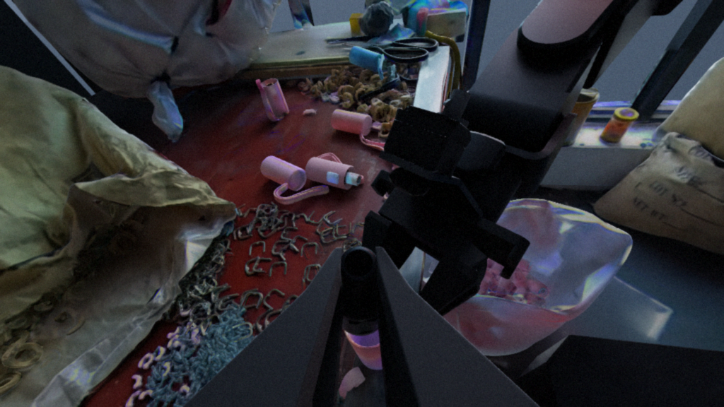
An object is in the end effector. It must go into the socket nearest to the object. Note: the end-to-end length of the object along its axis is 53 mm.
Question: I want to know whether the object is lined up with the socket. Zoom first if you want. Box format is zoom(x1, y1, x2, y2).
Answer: zoom(250, 220, 430, 400)
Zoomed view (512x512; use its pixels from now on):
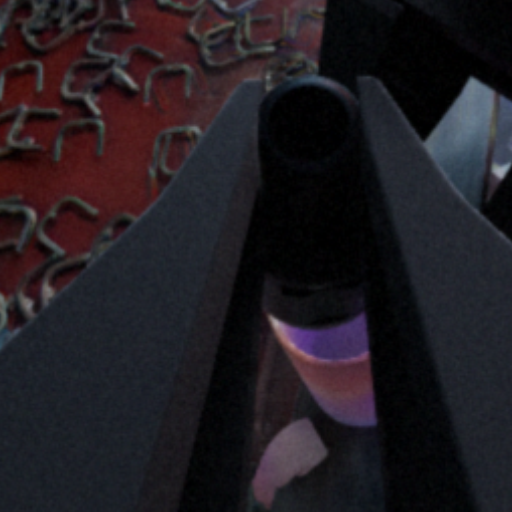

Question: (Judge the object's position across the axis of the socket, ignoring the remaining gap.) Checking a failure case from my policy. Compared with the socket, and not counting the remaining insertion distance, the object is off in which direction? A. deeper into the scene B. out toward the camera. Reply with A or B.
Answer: B

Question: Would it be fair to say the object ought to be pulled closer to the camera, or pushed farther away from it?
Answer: pushed

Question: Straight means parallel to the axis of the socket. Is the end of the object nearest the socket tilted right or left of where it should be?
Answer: left

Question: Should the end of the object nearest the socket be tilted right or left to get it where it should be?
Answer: right

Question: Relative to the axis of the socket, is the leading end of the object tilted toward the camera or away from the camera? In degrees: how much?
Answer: 6° away

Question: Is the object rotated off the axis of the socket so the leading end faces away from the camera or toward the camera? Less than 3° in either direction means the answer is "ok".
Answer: away
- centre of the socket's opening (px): [336, 288]
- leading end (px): [315, 249]
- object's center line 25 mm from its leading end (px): [312, 200]
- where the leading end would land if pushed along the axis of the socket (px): [334, 299]
